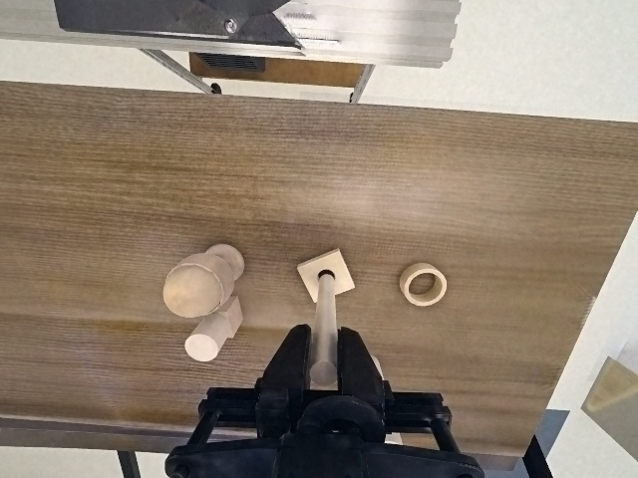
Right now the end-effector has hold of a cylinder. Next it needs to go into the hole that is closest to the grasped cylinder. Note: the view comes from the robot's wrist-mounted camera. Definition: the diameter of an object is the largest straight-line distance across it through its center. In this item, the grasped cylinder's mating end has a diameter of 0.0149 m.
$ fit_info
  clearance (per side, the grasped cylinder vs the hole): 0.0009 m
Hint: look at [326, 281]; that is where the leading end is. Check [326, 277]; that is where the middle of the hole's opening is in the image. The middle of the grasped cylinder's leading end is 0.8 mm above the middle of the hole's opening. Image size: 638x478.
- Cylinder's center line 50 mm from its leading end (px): [326, 305]
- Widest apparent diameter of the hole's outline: 17 px
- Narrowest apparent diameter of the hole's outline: 16 px
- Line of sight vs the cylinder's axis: 22.3°
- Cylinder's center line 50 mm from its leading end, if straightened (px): [327, 310]
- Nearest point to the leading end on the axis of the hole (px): [326, 277]
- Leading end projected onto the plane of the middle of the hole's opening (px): [326, 280]

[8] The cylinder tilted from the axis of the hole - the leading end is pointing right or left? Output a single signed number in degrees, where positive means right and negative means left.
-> 0.5

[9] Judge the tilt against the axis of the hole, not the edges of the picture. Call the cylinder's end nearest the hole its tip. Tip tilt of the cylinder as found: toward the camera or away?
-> As found, the tip is tilted 4.6° away from the camera.

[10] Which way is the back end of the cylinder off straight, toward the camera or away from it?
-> Toward the camera, by 4.6°.

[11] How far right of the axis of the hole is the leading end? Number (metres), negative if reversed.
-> 0.0005

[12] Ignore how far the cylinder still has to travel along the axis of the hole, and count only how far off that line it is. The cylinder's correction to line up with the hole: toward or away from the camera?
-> Toward

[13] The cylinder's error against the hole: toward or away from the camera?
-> Away
